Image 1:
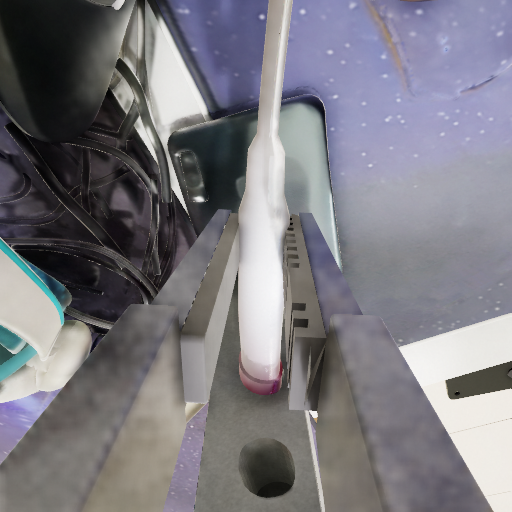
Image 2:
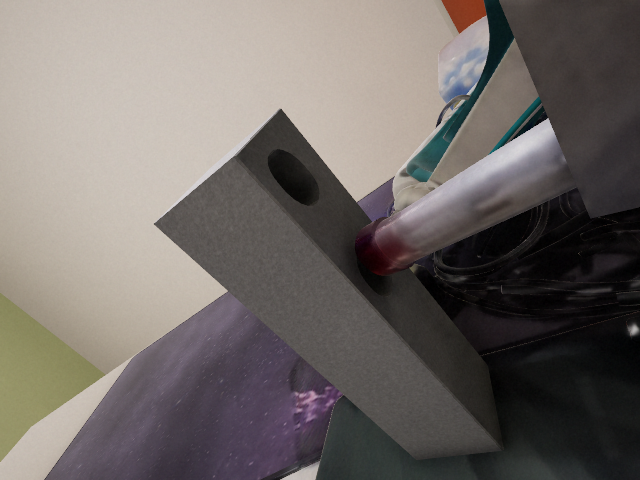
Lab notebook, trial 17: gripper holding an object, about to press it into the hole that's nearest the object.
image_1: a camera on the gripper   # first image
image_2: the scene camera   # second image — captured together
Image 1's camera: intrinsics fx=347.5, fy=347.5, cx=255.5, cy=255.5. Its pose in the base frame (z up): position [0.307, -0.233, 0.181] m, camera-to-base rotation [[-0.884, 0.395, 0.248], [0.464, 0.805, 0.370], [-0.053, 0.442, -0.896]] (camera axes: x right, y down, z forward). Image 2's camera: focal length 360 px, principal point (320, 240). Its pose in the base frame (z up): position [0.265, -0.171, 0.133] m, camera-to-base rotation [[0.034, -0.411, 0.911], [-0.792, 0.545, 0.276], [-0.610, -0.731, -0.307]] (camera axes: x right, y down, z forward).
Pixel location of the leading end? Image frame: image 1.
(260, 375)
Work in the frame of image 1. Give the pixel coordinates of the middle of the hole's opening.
(262, 373)
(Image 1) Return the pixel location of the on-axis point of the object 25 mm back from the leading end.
(262, 324)
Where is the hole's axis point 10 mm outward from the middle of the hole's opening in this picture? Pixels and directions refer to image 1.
(256, 352)
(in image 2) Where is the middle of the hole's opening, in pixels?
(375, 270)
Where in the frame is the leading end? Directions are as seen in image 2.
(377, 251)
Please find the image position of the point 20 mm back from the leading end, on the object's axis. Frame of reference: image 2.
(438, 219)
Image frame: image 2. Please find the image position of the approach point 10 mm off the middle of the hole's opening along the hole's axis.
(407, 256)
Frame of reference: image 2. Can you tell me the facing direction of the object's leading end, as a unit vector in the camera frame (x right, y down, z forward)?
[-0.57, 0.38, 0.72]
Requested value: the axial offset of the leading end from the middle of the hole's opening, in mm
4.3
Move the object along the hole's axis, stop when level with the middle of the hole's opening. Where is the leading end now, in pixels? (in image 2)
(364, 257)
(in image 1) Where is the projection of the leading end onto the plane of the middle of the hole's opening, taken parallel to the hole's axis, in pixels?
(263, 384)
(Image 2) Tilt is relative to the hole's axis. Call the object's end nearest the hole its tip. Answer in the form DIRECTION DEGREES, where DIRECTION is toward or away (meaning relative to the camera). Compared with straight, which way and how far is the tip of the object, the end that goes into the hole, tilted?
away 17
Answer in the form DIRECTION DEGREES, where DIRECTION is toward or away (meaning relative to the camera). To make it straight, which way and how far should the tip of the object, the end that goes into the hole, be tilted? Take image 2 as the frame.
toward 17
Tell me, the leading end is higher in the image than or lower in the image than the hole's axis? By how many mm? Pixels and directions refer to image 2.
4.5 mm higher
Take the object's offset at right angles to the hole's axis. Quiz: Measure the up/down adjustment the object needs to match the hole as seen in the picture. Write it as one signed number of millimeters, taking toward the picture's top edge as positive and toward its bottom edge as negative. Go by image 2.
-4.5 mm
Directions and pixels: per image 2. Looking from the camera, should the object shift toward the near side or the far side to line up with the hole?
Far side
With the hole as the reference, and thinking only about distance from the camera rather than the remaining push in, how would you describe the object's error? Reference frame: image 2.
Closer to the camera than the target
